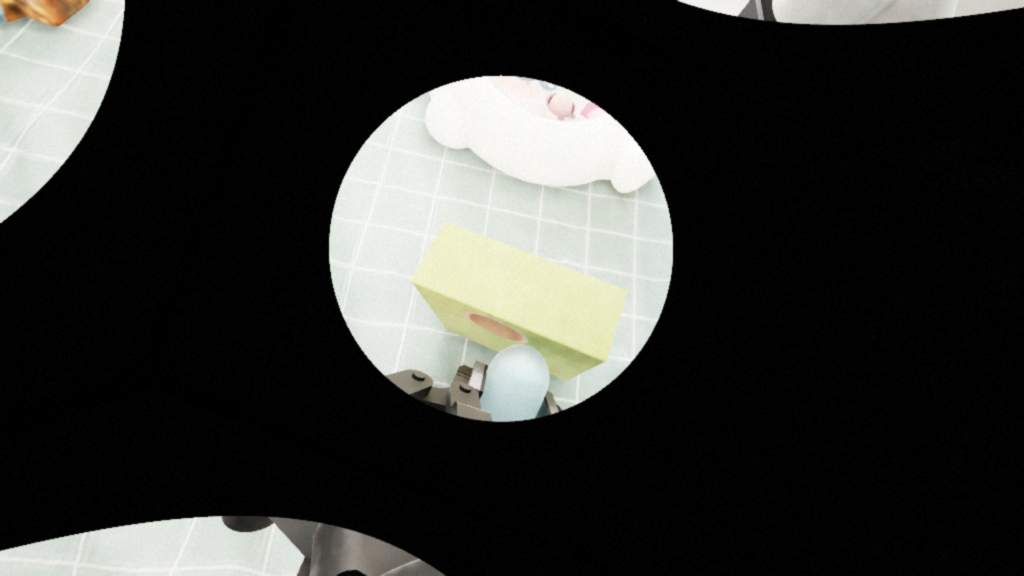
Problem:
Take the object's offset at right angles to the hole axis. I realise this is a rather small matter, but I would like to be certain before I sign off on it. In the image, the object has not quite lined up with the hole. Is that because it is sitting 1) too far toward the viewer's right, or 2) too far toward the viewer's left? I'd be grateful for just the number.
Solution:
1
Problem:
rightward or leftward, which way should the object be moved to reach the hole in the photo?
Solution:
leftward
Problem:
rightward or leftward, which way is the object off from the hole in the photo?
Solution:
rightward
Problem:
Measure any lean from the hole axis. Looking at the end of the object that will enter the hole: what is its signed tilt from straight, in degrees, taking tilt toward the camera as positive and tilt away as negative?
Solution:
23°
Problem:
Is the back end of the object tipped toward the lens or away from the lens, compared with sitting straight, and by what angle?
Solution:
Away from the lens, 23°
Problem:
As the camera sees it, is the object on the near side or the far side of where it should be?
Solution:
the near side
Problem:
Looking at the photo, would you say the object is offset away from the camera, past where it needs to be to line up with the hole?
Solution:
No
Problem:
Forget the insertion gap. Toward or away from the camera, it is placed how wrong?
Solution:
Too much toward the camera
